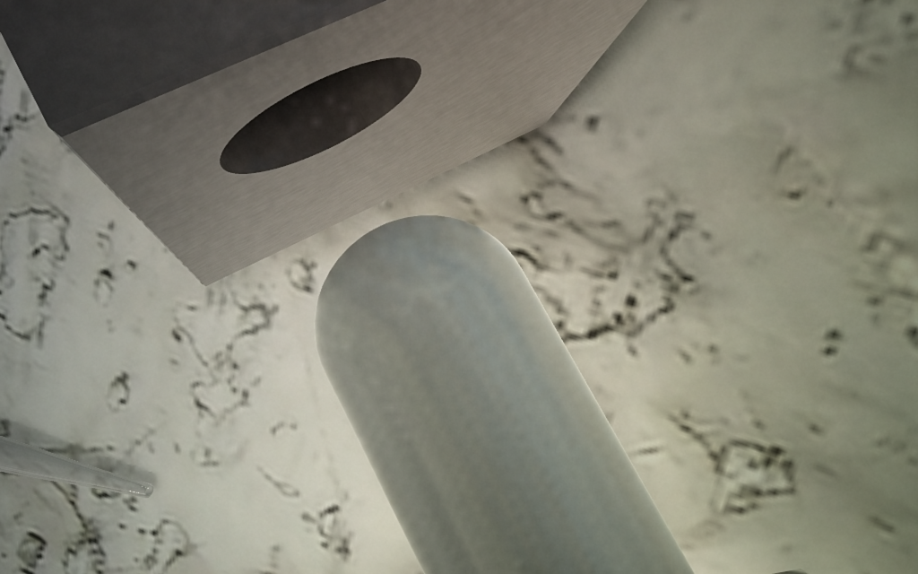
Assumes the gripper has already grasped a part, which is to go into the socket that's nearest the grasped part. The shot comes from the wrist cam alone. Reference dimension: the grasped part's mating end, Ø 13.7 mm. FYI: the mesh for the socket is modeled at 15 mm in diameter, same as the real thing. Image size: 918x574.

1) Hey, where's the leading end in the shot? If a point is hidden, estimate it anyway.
(376, 230)
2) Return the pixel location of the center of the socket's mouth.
(323, 119)
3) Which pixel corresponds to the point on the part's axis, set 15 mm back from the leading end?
(490, 446)
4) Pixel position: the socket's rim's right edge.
(421, 69)
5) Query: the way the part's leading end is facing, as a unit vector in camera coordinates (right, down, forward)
[-0.47, -0.88, 0.10]
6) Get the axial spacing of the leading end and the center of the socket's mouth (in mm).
9
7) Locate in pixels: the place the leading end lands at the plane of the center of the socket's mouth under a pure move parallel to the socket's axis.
(310, 103)
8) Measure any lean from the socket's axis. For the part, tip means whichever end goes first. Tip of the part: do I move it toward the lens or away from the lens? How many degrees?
Toward the lens, 3.2°
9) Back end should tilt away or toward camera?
away
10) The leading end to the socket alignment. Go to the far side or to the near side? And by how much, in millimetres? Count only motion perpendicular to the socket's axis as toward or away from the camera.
4 mm to the far side
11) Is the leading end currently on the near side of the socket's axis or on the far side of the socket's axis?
Near side
